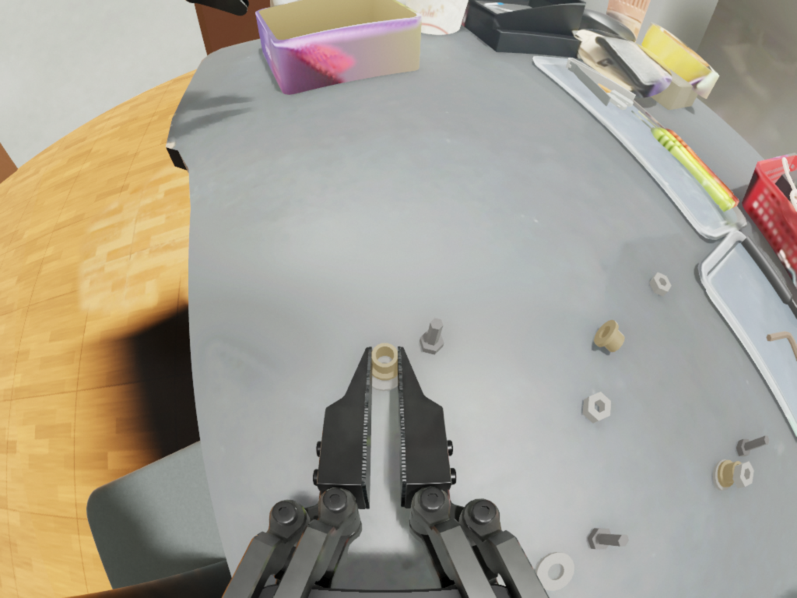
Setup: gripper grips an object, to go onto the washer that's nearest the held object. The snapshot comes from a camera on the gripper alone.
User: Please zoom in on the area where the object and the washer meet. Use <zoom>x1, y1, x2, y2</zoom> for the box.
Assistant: <zoom>330, 330, 430, 430</zoom>
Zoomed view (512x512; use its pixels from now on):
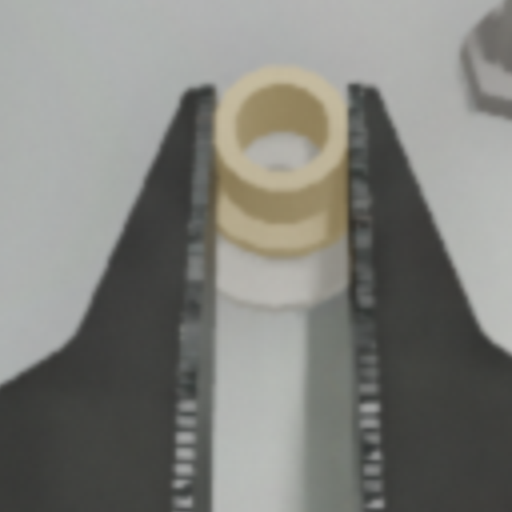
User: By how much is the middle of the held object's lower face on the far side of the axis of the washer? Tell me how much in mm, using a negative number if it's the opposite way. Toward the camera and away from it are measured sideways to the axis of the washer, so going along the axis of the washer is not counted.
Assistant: +2
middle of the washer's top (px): (275, 206)
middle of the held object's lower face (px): (282, 173)
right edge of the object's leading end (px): (373, 172)
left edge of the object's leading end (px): (191, 173)
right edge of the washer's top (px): (379, 205)
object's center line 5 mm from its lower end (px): (282, 148)
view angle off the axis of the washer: 19°
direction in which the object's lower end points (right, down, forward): [-0.03, 0.53, 0.85]
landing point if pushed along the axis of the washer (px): (282, 179)
